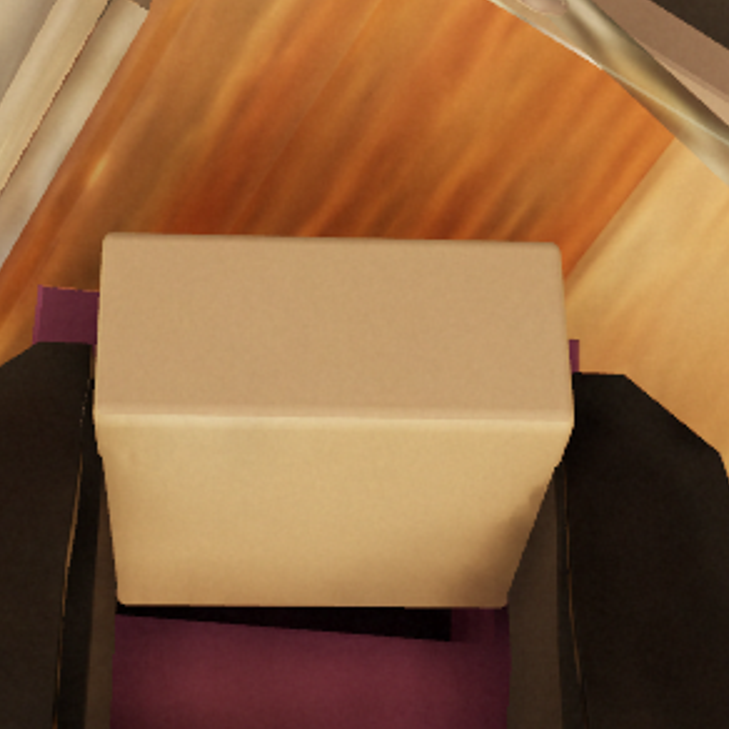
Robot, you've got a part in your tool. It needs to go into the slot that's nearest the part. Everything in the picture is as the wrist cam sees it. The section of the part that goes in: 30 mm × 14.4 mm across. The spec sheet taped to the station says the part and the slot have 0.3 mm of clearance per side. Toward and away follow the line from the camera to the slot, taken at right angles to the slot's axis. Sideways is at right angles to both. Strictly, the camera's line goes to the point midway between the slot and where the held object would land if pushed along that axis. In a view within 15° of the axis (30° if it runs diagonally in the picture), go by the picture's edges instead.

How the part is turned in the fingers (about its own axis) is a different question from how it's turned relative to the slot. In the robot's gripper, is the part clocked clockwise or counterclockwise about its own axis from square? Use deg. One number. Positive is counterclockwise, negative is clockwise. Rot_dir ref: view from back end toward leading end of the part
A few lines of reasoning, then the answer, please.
Across its leading end, its midline runs from (120, 524) to (501, 528)
Square in the fingers, that would run from (121, 520) to (502, 533)
So it's rolled about 1° counterclockwise
=> 1
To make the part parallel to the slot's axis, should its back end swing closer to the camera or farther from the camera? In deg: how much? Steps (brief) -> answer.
If it were straight, the part would be seen about 19° from end-on
It's seen about 24° from end-on
Its back end leans 24 - 19 = 5° farther from the camera, so its leading end points closer to the camera
=> 5° closer
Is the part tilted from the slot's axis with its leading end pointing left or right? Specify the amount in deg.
6° right
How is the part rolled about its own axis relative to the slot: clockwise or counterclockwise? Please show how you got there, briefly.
Across its leading end, its midline runs from (120, 524) to (501, 528)
Matched to the slot, that would run from (121, 515) to (502, 537)
So it's rolled about 3° counterclockwise
=> Counterclockwise
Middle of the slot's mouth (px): (307, 538)
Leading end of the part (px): (312, 526)
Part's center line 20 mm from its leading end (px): (326, 406)
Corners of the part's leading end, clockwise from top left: (124, 443), (497, 449), (506, 612), (117, 608)
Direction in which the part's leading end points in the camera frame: [-0.06, 0.45, 0.89]
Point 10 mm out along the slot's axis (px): (323, 499)
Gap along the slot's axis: 2.7 mm
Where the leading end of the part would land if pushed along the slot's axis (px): (308, 536)
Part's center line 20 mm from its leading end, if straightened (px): (348, 437)
